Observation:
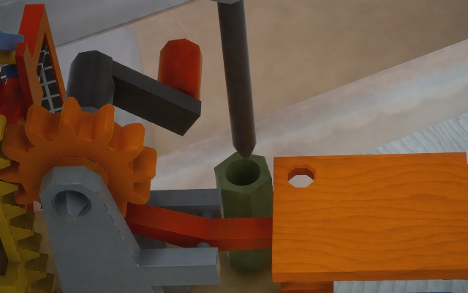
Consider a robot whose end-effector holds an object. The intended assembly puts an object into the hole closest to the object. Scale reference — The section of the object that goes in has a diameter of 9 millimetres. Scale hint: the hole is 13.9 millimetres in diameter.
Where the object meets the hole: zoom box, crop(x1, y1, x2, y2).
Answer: crop(160, 50, 340, 230)
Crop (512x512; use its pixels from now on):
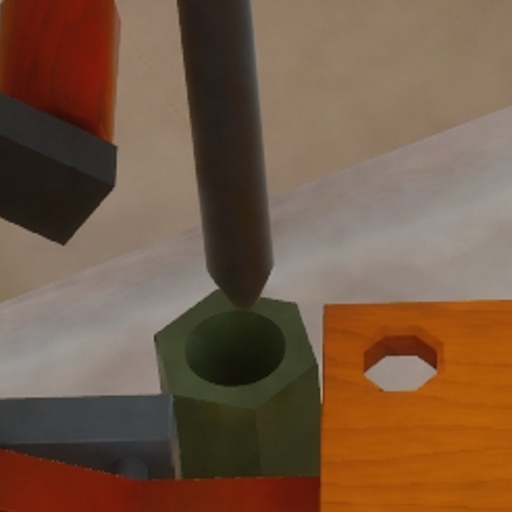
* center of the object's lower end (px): [243, 298]
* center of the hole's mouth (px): [235, 348]
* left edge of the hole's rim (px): [184, 353]
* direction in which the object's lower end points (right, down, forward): [0.07, 0.69, 0.72]
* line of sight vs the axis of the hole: 42°
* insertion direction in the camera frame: [0.08, 0.68, 0.73]
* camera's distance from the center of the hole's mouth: 45.9 cm
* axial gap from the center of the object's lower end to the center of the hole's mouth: 14.2 mm
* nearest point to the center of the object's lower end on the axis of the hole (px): [227, 276]
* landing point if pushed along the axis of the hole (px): [250, 370]
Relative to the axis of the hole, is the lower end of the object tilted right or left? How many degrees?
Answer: 0°
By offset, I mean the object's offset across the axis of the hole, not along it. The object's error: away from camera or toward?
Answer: Toward the camera.
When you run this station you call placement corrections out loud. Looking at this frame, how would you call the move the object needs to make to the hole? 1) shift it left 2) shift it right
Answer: 1
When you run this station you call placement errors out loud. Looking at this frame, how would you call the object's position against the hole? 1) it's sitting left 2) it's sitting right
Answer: 2
